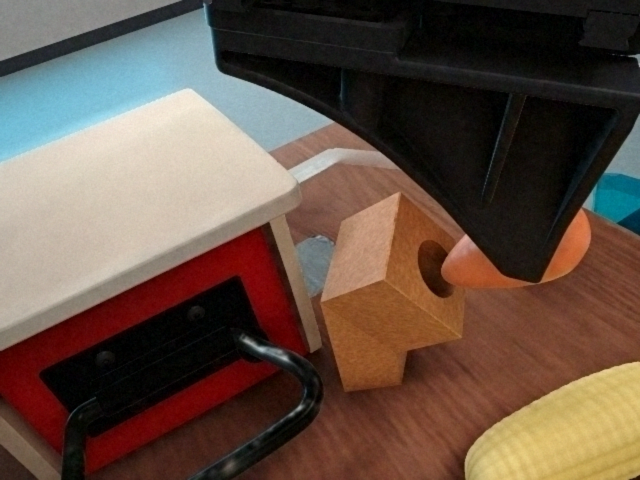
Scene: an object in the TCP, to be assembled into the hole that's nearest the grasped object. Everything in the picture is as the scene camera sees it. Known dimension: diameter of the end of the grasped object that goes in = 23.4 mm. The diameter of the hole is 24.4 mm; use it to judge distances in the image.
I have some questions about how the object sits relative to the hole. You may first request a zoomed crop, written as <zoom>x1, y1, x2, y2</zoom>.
<zoom>360, 120, 610, 370</zoom>
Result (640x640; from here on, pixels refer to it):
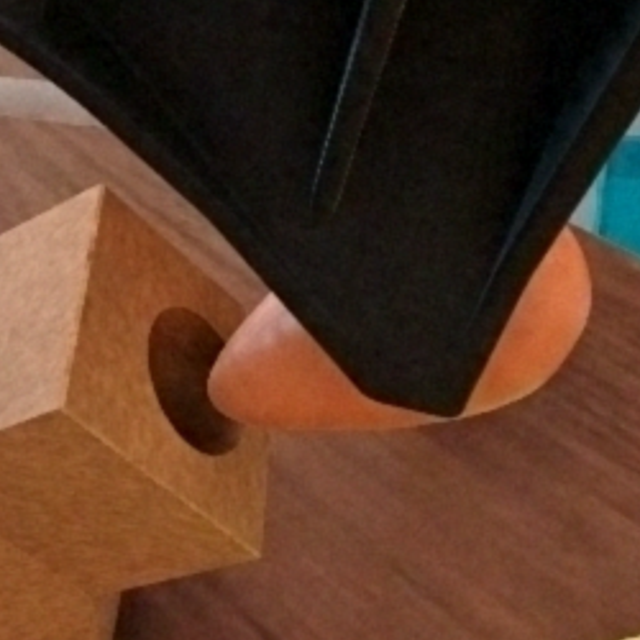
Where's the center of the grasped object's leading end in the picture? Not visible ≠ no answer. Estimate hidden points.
[216, 397]
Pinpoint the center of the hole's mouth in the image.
[198, 380]
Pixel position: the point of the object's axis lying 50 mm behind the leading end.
[512, 273]
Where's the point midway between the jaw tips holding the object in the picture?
[413, 337]
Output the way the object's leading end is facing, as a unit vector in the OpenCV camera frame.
[-0.60, 0.37, 0.71]
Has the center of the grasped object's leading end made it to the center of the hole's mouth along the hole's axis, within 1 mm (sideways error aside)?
yes
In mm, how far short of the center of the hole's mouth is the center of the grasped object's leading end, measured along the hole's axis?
1 mm
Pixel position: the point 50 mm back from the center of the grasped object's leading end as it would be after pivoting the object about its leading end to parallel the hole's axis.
[526, 292]
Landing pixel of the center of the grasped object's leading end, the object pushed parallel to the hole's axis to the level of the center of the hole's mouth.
[211, 399]
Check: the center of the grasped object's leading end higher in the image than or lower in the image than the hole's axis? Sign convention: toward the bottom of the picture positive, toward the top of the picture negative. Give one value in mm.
4
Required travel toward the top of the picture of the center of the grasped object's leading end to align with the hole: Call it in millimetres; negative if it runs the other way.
4
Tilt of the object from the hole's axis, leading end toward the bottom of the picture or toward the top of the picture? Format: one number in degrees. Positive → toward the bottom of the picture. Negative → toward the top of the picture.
3
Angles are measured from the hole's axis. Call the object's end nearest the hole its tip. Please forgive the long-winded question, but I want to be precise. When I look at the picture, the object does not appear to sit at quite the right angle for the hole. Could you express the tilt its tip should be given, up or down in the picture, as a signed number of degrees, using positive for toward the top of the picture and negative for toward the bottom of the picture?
+3°
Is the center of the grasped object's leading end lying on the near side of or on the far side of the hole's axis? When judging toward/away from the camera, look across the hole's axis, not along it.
far side
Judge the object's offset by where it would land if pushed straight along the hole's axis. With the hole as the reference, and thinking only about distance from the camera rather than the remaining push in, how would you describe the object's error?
Further from the camera than the target
